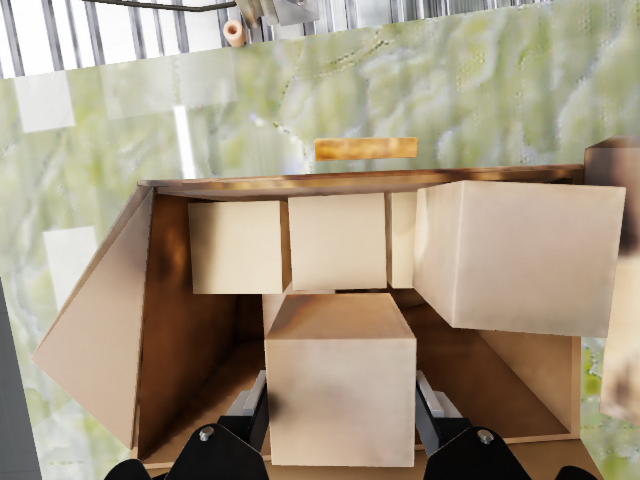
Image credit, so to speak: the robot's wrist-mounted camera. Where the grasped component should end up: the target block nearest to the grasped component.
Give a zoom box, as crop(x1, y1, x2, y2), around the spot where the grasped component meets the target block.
crop(210, 220, 470, 480)
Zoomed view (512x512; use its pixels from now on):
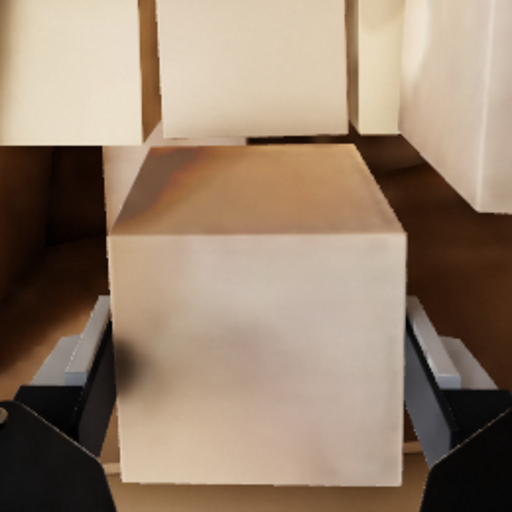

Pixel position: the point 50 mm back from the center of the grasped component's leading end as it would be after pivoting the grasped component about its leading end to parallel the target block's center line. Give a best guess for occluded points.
[252, 335]

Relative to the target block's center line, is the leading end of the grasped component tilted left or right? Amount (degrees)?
Left, 2 deg

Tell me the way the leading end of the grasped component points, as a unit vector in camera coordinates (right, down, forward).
[0.04, -0.15, 0.99]

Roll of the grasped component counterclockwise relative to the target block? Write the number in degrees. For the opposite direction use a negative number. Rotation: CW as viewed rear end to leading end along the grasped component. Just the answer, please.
-1

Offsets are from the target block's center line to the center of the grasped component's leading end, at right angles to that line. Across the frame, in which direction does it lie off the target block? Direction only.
right

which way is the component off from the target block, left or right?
right

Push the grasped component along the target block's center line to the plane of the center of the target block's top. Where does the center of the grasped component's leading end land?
[253, 180]

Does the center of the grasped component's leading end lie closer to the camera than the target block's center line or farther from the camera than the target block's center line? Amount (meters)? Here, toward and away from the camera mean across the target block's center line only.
Closer, 0.008 m

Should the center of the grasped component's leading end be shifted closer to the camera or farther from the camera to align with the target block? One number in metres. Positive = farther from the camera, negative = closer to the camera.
0.008

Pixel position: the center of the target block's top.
[175, 183]

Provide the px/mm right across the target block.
2.5

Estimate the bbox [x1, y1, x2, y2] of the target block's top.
[99, 113, 251, 251]

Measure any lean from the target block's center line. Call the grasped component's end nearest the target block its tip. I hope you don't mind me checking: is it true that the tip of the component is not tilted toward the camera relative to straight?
No

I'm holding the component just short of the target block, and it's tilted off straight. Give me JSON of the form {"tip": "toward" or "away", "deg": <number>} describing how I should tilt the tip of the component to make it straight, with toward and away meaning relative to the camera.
{"tip": "away", "deg": 3}

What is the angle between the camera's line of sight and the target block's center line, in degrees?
21 deg

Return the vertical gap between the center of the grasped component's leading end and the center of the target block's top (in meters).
0.050 m

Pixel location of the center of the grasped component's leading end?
[253, 235]

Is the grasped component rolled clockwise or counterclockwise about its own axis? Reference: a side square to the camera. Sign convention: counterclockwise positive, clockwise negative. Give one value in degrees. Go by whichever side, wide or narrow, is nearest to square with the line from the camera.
-1

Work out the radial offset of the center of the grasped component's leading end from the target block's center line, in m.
0.031 m
